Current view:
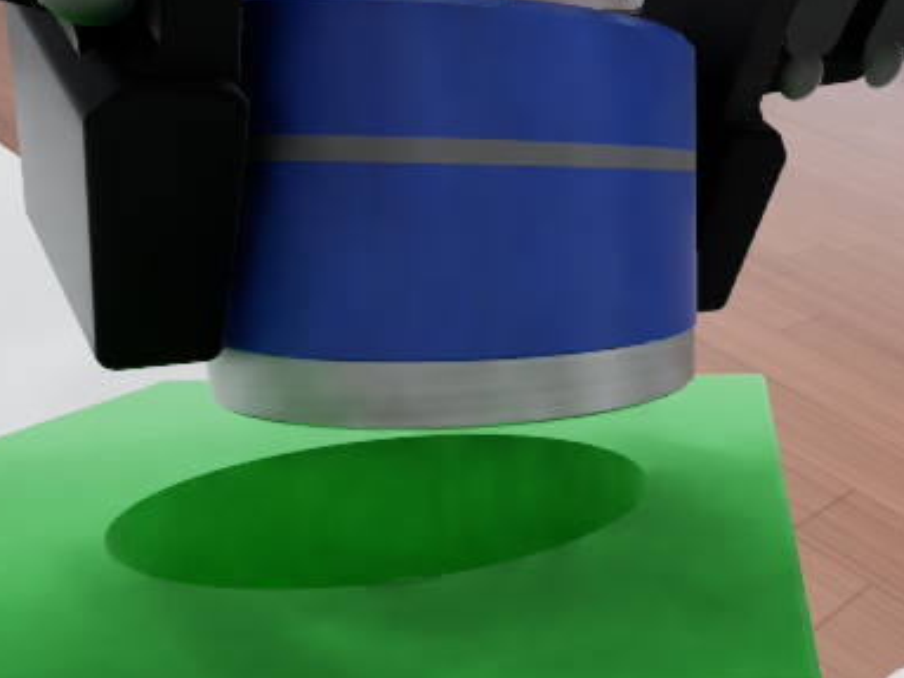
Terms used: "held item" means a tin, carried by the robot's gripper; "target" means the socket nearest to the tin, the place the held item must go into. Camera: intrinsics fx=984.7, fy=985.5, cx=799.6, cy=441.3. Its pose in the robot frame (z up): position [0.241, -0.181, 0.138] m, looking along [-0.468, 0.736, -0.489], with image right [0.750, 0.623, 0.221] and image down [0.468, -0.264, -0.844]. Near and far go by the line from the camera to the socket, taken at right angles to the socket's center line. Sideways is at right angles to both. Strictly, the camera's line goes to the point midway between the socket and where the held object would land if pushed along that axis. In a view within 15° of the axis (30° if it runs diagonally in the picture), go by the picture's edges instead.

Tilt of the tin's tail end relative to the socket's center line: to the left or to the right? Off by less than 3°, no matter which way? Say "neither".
neither
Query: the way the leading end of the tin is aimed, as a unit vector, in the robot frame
[0.32, -0.08, -0.94]
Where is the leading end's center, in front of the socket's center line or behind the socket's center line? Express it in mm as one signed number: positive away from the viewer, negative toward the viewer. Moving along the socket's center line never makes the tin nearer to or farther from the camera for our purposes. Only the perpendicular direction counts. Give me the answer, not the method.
-5.0
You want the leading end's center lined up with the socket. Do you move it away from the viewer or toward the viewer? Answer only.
away
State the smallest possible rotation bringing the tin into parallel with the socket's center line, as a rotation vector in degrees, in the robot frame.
[0, -1, 0]
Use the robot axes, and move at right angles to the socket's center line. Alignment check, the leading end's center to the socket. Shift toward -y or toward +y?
-y
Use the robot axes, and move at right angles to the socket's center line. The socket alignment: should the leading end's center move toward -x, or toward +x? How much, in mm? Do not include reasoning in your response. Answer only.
-x, 7.2 mm
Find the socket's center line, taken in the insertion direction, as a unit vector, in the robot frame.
[0.33, -0.07, -0.94]
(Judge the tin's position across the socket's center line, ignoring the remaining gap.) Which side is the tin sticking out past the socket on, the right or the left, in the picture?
right
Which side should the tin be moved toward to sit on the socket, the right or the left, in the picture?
left
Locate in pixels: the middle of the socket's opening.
(400, 493)
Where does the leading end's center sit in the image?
(470, 377)
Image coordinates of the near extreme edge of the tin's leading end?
(485, 428)
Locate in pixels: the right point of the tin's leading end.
(688, 366)
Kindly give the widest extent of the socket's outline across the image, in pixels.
547 px
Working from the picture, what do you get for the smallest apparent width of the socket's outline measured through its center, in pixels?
143 px
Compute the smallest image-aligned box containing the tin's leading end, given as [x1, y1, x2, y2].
[213, 341, 695, 431]
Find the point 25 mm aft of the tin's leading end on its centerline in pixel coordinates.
(448, 59)
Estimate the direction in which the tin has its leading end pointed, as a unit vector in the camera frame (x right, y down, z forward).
[-0.02, 0.97, 0.25]
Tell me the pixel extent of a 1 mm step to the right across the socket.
12.1
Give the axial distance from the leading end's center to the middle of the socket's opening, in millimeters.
11.0 mm
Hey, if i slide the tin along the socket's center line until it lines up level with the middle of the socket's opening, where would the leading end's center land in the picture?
(480, 501)
